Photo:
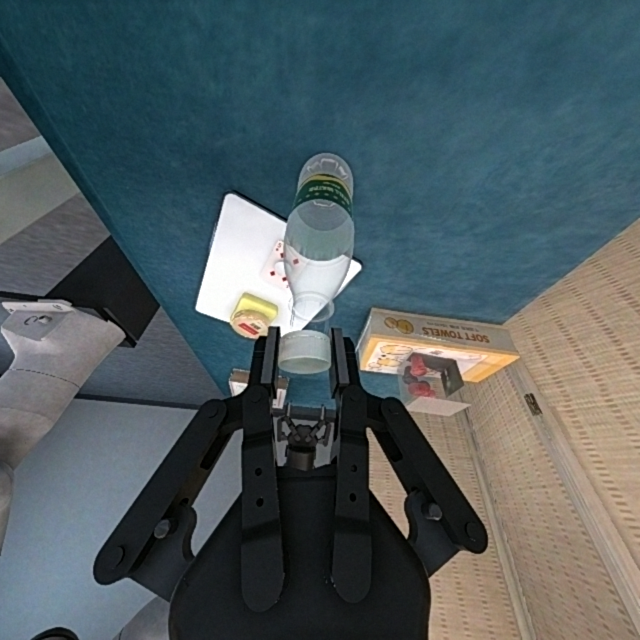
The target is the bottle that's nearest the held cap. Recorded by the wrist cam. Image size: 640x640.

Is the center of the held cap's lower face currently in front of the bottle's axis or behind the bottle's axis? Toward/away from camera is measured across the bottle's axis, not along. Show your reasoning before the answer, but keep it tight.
Leading end at [305, 340], bottle at [308, 329]
Gap along the axis ≈ 7.4 mm
Pushed straight on, it lands at [306, 330]
Its miss has a component of 2.0 px away from the viewer
Scale that way ≈ 0.89 px/mm
Offset = 2.0 / 0.89 = 2.2 mm
=> Behind
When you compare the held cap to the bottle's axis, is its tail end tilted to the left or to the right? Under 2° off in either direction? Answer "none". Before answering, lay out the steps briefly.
Leading end at [305, 340]
10 mm back along its center line: [304, 356]
If it were straight, that would be at [303, 355]
The difference has a component of 1.6 px to the right
At about 1.68 px/mm, that's 1.6 / 1.68 = 1.0 mm
Its tail end leans asin(1.0 / 10) = 6° that way, so its leading end points to the left
=> Right
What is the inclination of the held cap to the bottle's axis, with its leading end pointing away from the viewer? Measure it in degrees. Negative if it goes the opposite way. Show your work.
Leading end at [305, 340]
10 mm back along its center line: [304, 356]
If it were straight, that would be at [303, 355]
The difference has a component of 1.1 px away from the viewer
At about 0.8 px/mm, that's 1.1 / 0.8 = 1.4 mm
Its tail end leans asin(1.4 / 10) = 8° that way, so its leading end points toward the viewer
=> -8
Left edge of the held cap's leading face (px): [280, 340]
